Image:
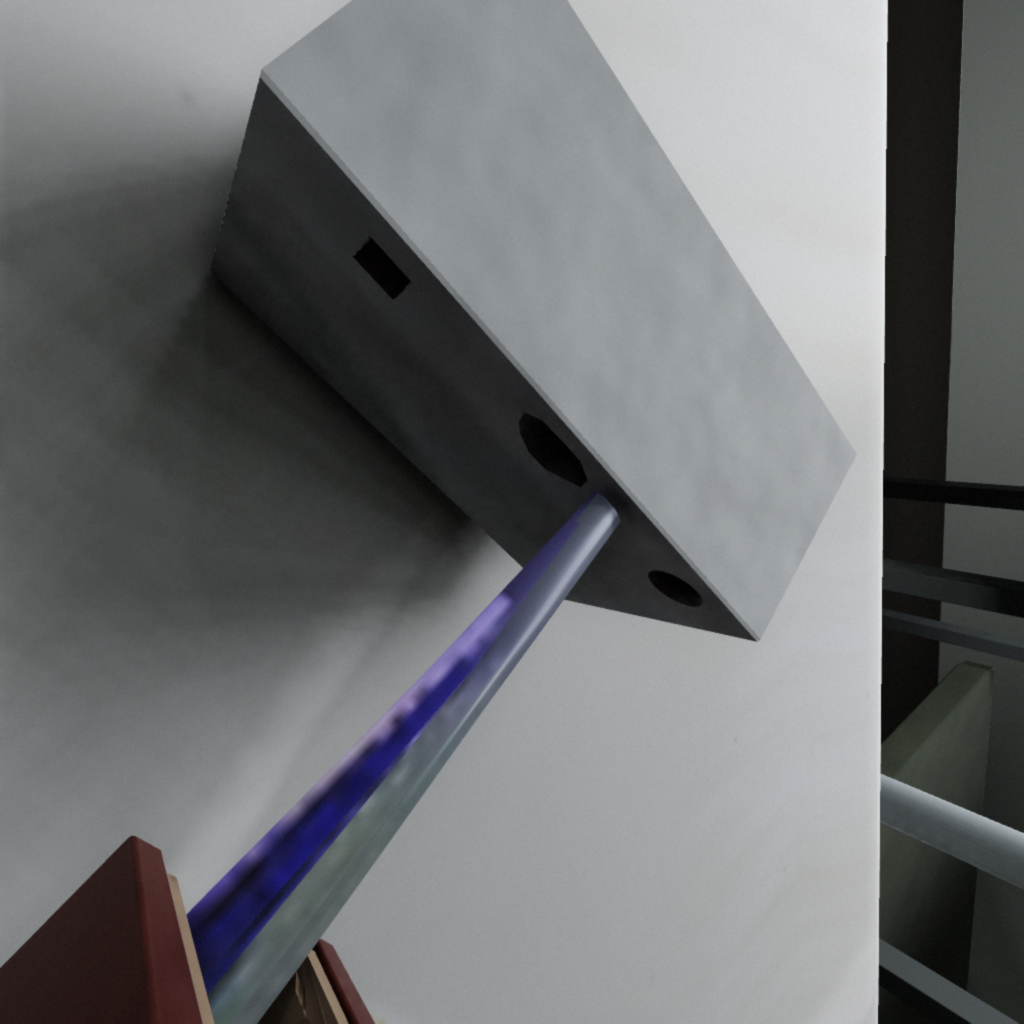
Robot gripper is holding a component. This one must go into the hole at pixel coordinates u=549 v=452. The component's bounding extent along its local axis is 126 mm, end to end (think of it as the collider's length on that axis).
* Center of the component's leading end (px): [607, 507]
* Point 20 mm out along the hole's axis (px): [456, 577]
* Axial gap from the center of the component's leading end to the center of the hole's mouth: 1.2 mm
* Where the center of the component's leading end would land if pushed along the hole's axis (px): [612, 500]
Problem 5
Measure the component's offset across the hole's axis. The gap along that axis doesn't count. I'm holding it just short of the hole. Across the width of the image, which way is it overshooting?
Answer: To the right.
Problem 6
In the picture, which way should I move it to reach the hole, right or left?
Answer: left
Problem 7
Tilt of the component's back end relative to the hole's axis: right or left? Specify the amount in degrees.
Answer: Left, 6 degrees
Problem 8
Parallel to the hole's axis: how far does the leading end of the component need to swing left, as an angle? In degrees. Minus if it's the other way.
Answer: +6
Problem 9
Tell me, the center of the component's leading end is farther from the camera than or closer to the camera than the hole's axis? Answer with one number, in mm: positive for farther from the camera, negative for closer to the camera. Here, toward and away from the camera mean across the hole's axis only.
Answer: +1.0
